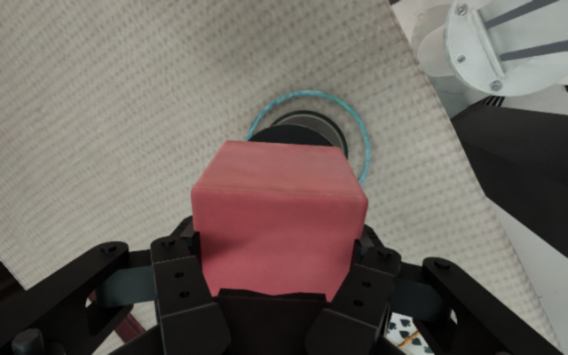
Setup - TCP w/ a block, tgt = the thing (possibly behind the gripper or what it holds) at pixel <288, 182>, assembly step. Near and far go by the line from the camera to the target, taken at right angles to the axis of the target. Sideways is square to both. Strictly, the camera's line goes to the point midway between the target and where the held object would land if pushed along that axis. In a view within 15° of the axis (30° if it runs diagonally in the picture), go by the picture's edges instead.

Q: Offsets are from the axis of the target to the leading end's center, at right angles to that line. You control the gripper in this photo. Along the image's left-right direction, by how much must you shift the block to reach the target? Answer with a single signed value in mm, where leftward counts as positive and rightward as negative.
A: -1.7 mm
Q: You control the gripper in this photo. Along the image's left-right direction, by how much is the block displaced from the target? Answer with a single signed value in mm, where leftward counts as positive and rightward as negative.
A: +1.7 mm
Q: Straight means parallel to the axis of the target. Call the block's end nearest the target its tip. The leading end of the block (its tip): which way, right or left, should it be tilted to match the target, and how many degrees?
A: Right, 12°
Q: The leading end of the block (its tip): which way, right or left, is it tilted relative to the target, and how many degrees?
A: Left, 12°
